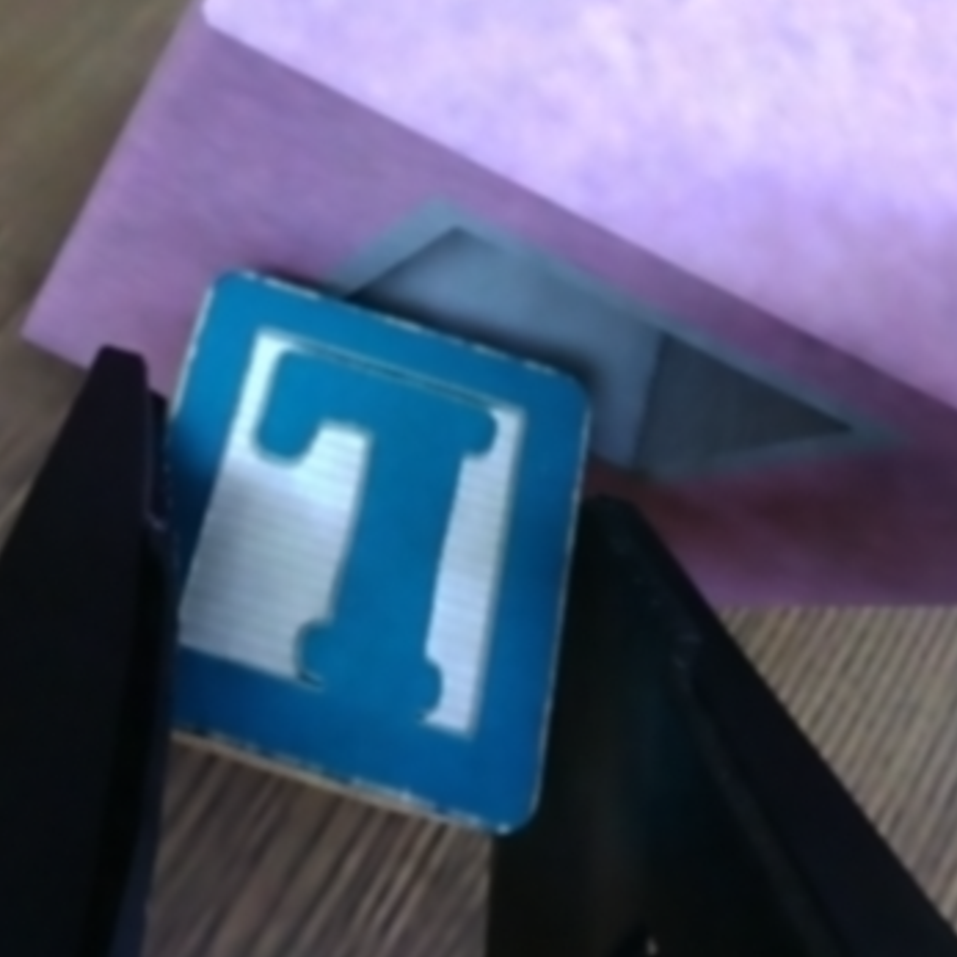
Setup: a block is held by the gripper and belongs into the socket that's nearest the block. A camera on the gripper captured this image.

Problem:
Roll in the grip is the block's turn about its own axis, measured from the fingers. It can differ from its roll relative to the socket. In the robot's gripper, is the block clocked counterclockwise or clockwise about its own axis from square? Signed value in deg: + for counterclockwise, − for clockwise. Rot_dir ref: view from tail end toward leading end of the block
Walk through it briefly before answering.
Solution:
Across its leading end, its midline runs from x=201, y=314 to x=531, y=419
Square in the fingers, that would run from x=205, y=308 to x=523, y=423
So it's rolled about 7° counterclockwise
=> 7

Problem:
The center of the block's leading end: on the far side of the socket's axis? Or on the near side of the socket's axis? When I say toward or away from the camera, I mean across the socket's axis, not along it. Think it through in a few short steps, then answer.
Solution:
Leading end at x=366, y=366, socket at x=554, y=365
Gap along the axis ≈ 2.5 mm
Pushed straight in, it lands at x=375, y=340
Its miss has a component of 40.3 px to the far side
Scale that way ≈ 3.85 px/mm
Offset = 40.3 / 3.85 = 10.5 mm
=> far side

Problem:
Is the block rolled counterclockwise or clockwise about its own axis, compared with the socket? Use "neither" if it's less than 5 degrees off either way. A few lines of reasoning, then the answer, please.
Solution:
Across its leading end, its midline runs from x=201, y=314 to x=531, y=419
Matched to the socket, that would run from x=206, y=307 to x=521, y=424
So it's rolled about 8° counterclockwise
=> counterclockwise

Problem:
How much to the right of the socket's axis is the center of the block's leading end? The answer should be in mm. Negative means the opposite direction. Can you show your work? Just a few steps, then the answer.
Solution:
Leading end at x=366, y=366, socket at x=554, y=365
Gap along the axis ≈ 2.5 mm
Pushed straight in, it lands at x=375, y=340
Its miss has a component of 177.6 px left
Scale that way ≈ 12.42 px/mm
Offset = 177.6 / 12.42 = 14.3 mm
=> -14.3

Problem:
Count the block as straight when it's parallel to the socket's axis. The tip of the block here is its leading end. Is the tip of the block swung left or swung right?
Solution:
It's swung left.

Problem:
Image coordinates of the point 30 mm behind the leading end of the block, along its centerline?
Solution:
x=274, y=762

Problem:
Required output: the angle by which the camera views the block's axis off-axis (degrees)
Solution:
74 degrees

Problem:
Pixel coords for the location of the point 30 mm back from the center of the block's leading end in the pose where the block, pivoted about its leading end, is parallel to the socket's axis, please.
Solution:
x=230, y=744

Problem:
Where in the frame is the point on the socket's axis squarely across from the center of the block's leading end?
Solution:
x=546, y=395
